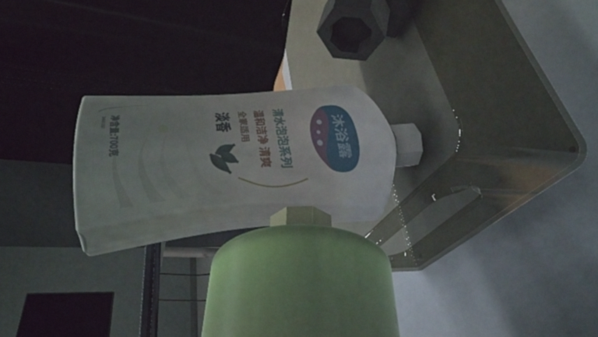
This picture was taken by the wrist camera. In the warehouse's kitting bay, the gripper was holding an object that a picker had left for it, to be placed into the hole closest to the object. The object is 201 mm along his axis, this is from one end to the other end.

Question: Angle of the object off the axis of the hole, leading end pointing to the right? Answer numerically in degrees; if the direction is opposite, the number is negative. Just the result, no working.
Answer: -12

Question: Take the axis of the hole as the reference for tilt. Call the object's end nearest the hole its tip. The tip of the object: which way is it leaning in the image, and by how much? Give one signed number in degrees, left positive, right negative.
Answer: 12°

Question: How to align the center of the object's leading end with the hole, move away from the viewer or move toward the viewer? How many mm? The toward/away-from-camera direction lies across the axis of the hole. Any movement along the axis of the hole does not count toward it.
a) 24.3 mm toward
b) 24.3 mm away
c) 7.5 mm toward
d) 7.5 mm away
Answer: d

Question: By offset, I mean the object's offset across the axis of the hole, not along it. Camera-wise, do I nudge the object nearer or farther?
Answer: farther
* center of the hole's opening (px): (350,35)
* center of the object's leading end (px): (301,222)
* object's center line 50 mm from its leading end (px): (300,328)
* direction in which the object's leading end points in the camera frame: [0.01, -0.79, 0.61]
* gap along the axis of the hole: 160.9 mm
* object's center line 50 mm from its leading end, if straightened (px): (275,326)
